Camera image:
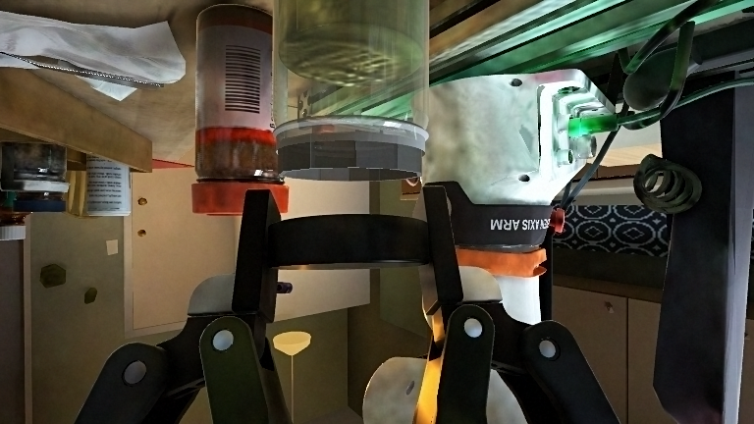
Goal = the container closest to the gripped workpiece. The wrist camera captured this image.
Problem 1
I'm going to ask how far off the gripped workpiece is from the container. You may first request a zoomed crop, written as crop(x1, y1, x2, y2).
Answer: crop(230, 100, 460, 330)
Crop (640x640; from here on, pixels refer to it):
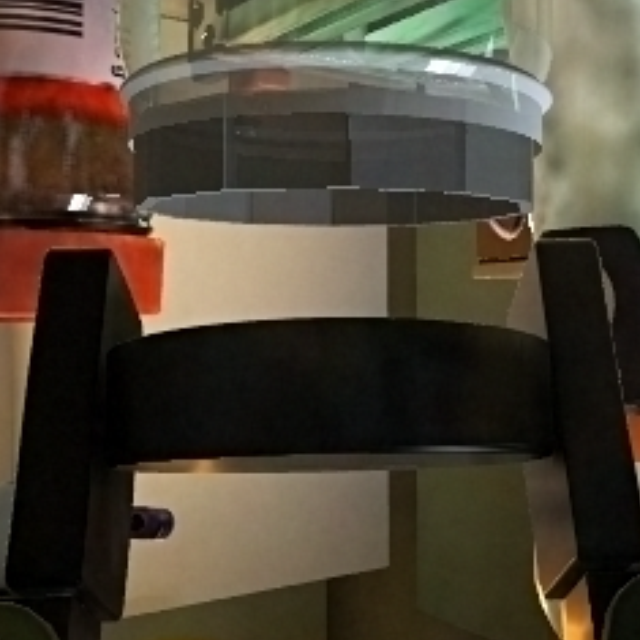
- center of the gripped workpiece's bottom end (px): (333, 355)
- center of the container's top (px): (337, 210)
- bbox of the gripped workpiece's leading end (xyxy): [107, 316, 551, 381]
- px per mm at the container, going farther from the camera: 0.9
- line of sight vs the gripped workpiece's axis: 82°
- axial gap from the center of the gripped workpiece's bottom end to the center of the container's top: 16.4 mm
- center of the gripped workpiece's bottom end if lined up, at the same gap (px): (337, 357)
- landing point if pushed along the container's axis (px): (332, 214)

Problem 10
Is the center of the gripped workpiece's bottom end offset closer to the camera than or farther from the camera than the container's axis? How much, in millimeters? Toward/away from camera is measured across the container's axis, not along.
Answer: Can't tell exactly from this view: probably between 7.0 mm closer and 7.0 mm farther. A closer look or another angle would help.

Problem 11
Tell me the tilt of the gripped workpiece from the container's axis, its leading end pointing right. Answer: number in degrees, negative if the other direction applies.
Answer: -1

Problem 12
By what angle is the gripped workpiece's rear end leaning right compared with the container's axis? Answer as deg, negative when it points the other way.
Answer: 1

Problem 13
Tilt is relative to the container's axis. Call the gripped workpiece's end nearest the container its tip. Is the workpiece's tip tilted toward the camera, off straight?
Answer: No.
